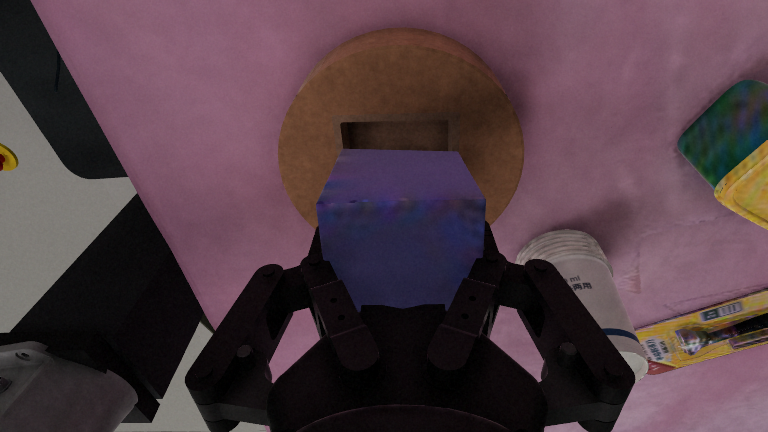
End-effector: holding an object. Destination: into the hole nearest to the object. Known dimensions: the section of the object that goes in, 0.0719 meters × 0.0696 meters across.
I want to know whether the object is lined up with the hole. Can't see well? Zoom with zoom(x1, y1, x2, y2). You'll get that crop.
zoom(210, 30, 600, 420)
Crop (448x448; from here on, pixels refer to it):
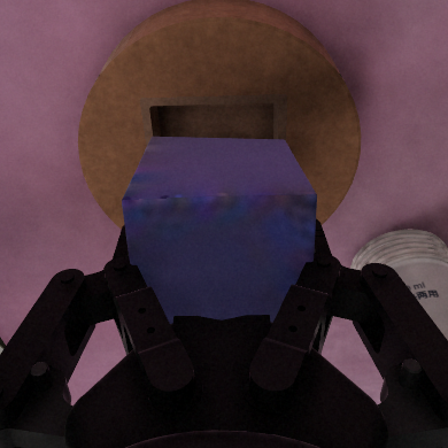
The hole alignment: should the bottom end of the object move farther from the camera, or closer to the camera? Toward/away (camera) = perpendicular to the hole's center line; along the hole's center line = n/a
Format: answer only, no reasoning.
closer
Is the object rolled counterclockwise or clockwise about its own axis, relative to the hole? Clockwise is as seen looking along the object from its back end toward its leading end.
clockwise
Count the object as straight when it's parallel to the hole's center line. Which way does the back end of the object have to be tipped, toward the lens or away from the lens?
Away from the lens
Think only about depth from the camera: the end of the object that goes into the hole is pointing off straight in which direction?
Away from the camera
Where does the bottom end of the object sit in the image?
(218, 204)
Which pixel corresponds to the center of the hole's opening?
(217, 163)
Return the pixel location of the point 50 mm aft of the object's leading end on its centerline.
(218, 249)
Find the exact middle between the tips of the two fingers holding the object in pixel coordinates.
(220, 226)
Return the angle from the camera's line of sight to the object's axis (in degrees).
22°
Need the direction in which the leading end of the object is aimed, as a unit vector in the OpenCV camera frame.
[0.04, -0.40, 0.92]
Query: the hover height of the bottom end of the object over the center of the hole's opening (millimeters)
33.8 mm
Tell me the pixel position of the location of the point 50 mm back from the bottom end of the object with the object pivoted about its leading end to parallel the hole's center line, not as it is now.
(218, 272)
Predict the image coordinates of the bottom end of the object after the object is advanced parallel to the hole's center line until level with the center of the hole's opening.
(218, 169)
